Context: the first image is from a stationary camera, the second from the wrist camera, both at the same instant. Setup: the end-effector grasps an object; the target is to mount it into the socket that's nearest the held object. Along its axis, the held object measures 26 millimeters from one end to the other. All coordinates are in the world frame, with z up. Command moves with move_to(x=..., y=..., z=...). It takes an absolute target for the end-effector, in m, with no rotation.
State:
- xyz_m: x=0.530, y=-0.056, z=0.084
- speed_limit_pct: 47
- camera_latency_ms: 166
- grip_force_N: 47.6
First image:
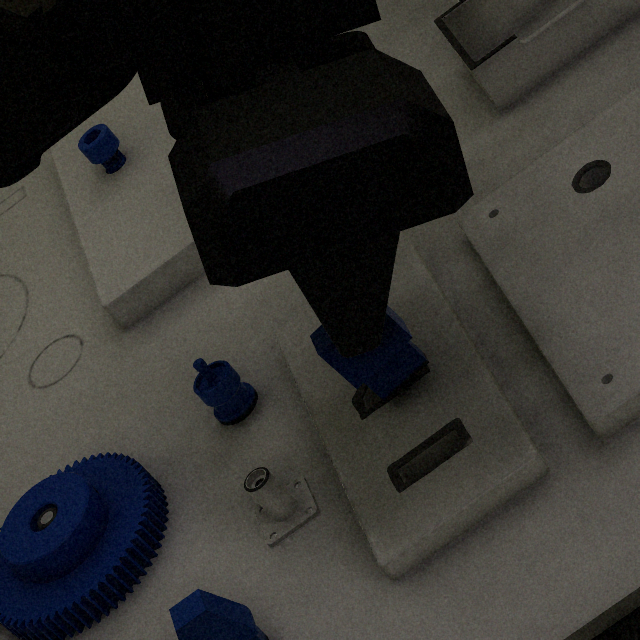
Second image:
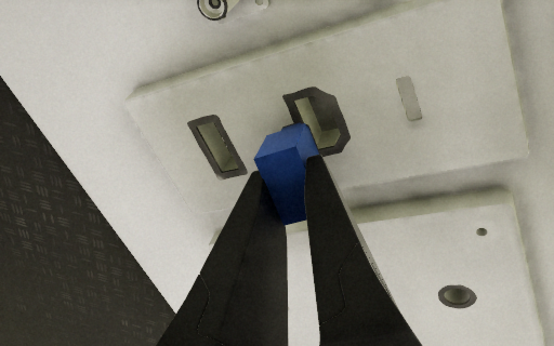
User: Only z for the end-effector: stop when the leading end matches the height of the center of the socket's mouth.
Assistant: move_to(x=0.530, y=-0.056, z=0.081)
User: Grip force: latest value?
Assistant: 47.6 N
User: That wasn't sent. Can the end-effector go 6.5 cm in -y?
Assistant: move_to(x=0.530, y=-0.121, z=0.084)
